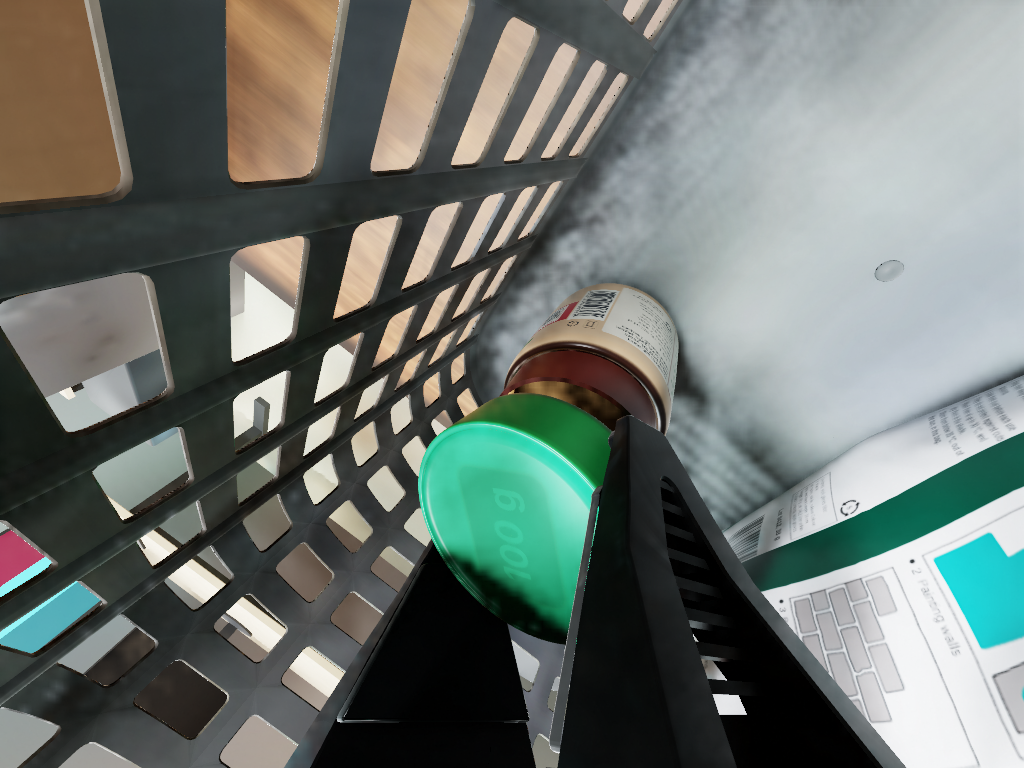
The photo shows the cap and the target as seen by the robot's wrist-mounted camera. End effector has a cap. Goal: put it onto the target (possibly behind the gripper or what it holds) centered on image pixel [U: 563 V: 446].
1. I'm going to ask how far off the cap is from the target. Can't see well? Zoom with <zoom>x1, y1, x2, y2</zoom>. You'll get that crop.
<zoom>330, 290, 750, 710</zoom>
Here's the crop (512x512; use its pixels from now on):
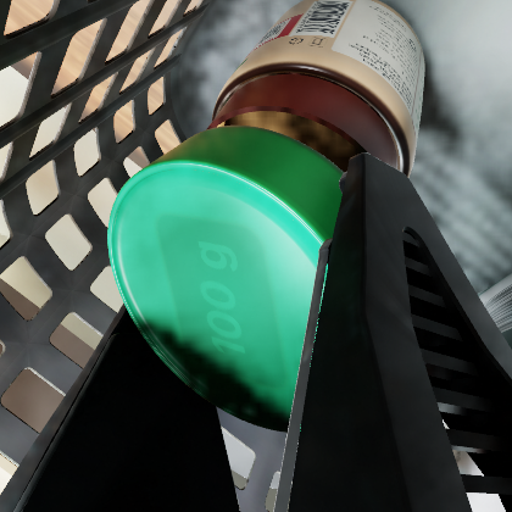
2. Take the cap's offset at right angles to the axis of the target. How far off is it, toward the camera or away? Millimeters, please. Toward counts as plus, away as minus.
+3 mm
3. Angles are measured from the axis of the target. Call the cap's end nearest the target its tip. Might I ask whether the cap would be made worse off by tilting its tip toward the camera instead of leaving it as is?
No
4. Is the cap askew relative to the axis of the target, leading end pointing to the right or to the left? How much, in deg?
Right, 12 deg
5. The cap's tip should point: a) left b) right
a
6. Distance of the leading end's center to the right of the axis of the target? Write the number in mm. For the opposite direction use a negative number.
1
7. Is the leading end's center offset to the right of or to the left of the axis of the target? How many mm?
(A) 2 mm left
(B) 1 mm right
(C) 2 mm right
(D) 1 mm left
B
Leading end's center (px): x=260, y=252
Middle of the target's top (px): x=285, y=190
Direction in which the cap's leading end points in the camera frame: [0.53, -0.31, 0.79]
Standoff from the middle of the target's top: 26 mm
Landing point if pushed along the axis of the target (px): x=290, y=185
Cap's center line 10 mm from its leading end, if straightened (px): x=246, y=284
